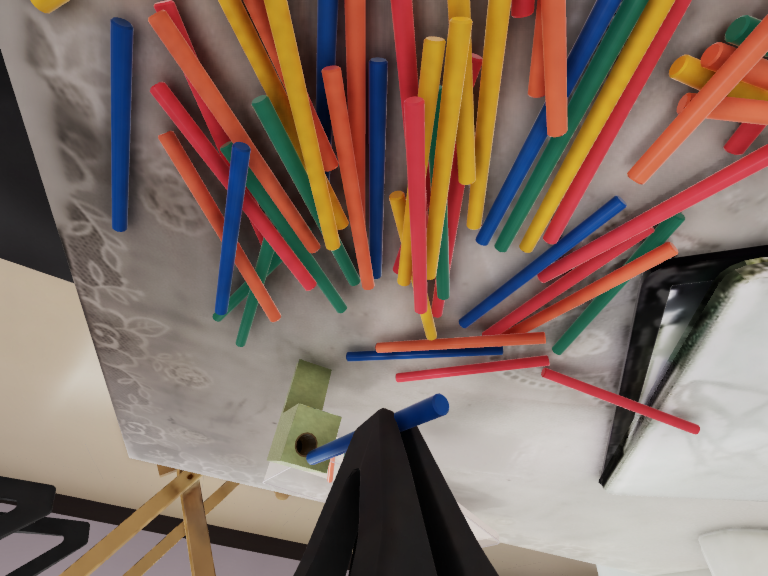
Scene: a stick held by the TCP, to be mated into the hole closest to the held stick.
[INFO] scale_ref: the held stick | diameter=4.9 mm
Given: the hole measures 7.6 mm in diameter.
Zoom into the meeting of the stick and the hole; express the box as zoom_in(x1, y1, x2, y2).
zoom_in(280, 400, 380, 500)
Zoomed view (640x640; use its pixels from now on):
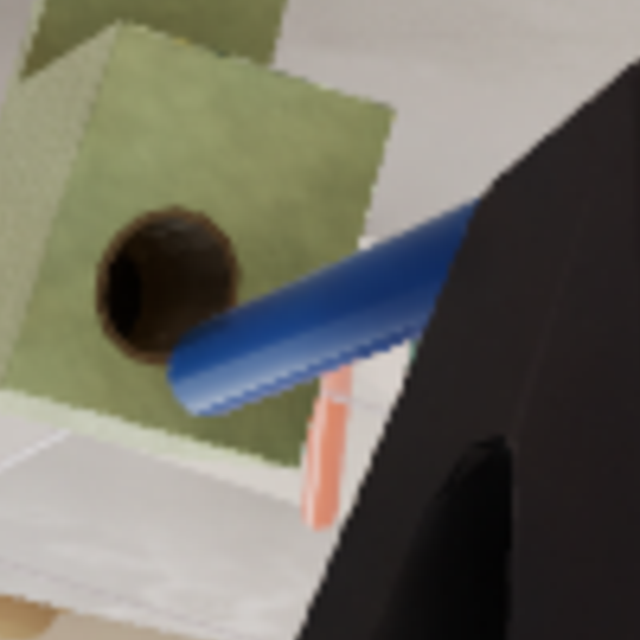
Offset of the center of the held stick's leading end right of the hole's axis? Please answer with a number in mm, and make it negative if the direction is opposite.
1.1
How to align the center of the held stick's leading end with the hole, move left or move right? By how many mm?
Left, 1.1 mm
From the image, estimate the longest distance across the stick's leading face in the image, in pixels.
94 px
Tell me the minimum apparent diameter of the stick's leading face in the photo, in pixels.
80 px
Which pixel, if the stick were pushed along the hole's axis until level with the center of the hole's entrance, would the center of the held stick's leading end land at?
(181, 370)
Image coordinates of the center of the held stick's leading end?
(206, 370)
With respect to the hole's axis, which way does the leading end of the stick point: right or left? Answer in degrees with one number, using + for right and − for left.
-8
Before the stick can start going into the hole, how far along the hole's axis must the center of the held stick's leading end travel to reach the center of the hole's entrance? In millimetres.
Unclear from nearly end-on: roughly 0 to 16 mm. A look from the side would help.
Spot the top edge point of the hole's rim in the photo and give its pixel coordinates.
(173, 217)
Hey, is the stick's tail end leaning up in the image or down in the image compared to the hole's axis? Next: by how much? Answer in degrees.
Up, 8°
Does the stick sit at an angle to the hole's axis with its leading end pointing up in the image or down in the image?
Down
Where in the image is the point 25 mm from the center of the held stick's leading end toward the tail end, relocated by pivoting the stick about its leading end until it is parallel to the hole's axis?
(326, 367)
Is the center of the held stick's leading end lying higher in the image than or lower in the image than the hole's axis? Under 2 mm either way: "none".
Lower
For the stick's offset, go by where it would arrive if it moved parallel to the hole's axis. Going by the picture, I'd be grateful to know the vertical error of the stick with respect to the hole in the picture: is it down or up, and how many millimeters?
Down, 4.6 mm
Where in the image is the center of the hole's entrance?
(168, 286)
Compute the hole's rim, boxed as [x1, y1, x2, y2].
[105, 217, 229, 355]
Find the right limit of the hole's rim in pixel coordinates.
(231, 286)
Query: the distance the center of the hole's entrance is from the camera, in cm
15.9 cm
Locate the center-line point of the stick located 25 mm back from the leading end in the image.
(400, 289)
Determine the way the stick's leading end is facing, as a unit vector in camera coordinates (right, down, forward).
[-0.52, 0.48, 0.71]
